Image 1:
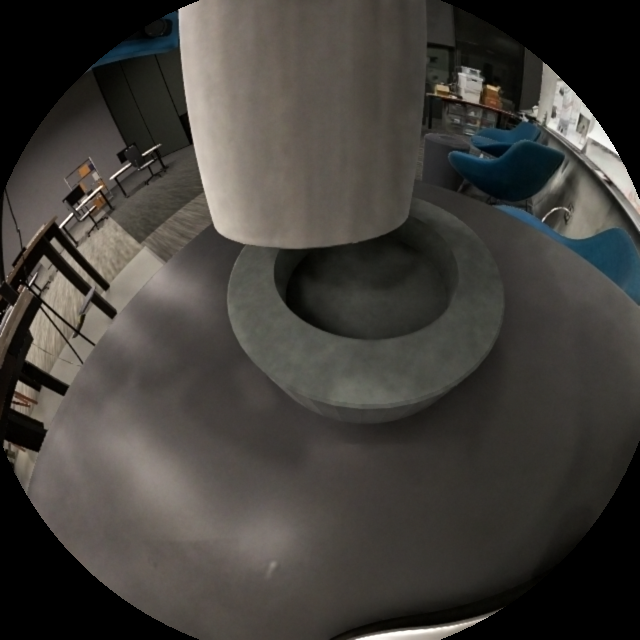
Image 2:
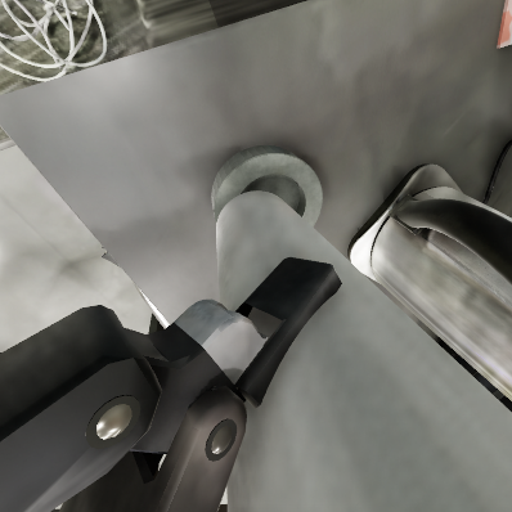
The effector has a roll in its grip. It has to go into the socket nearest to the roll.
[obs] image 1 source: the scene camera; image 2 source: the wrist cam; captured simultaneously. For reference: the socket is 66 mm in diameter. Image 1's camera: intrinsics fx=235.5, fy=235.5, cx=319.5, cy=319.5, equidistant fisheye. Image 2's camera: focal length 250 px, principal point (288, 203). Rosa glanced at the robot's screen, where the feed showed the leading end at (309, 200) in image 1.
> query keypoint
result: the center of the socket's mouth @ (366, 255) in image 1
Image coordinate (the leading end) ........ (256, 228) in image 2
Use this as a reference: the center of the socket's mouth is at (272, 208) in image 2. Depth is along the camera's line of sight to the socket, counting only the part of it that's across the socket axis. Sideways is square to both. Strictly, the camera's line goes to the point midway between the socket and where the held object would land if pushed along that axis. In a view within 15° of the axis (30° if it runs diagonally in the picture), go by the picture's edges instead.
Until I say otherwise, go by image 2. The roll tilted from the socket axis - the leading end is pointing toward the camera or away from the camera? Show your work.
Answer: If it were straight, the roll would be seen about 33° from end-on
It's seen about 22° from end-on
Its back end leans 33 - 22 = 11° toward the camera, so its leading end points away from the camera
So: away
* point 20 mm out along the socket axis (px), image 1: (364, 205)
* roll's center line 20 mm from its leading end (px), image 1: (306, 143)
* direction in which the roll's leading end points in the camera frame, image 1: [0.03, 0.65, 0.76]
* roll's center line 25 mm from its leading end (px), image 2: (261, 239)
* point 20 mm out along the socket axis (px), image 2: (278, 218)
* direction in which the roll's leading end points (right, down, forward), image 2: [-0.28, -0.25, 0.93]
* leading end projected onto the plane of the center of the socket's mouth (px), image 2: (252, 218)
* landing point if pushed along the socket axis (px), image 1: (318, 239)

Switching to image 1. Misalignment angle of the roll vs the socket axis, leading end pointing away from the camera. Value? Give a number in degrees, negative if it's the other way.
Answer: -8

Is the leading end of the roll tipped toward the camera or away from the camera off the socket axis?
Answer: toward
